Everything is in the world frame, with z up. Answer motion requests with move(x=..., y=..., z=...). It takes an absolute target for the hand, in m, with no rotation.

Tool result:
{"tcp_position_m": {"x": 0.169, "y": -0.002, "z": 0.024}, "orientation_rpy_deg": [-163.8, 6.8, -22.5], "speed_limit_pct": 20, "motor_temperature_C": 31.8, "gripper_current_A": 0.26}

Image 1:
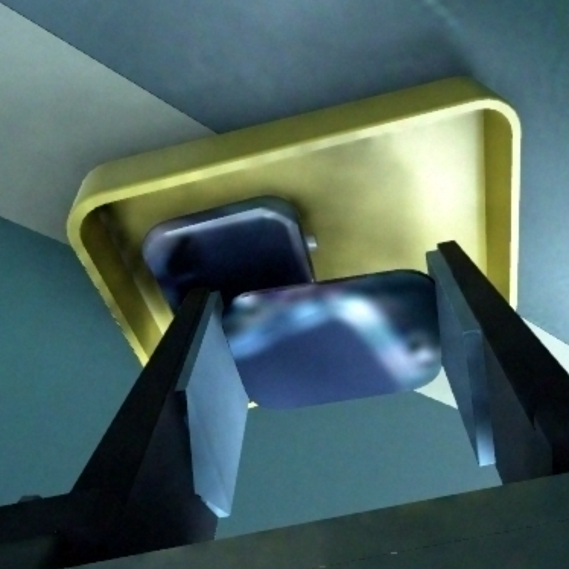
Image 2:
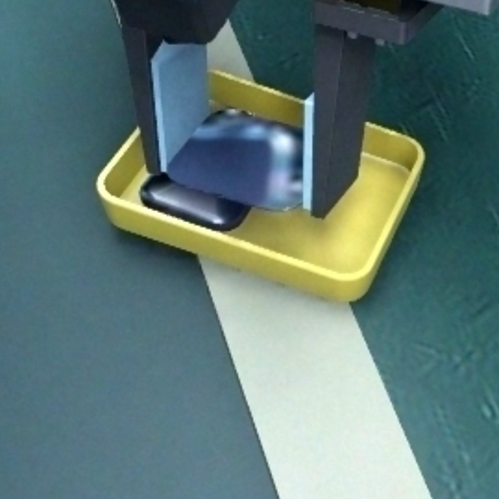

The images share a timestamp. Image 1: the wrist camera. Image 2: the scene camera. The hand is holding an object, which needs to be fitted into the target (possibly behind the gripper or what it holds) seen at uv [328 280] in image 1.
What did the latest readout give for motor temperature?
31.8 C

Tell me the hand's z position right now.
0.024 m

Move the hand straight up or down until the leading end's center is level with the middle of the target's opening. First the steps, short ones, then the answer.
Now at {"x": 0.169, "y": -0.002, "z": 0.024}
Move by {"x": 0.000, "y": 0.000, "z": -0.011}
x: 0.169 + 0.000 = 0.169
y: -0.002 + 0.000 = -0.002
z: 0.024 - 0.011 = 0.013
So: move(x=0.169, y=-0.002, z=0.013)

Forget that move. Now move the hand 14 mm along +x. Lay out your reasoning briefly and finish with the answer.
Now at {"x": 0.169, "y": -0.002, "z": 0.024}
Move by {"x": 0.014, "y": 0.000, "z": 0.000}
x: 0.169 + 0.014 = 0.183
y: -0.002 + 0.000 = -0.002
z: 0.024 + 0.000 = 0.024
So: move(x=0.183, y=-0.002, z=0.024)
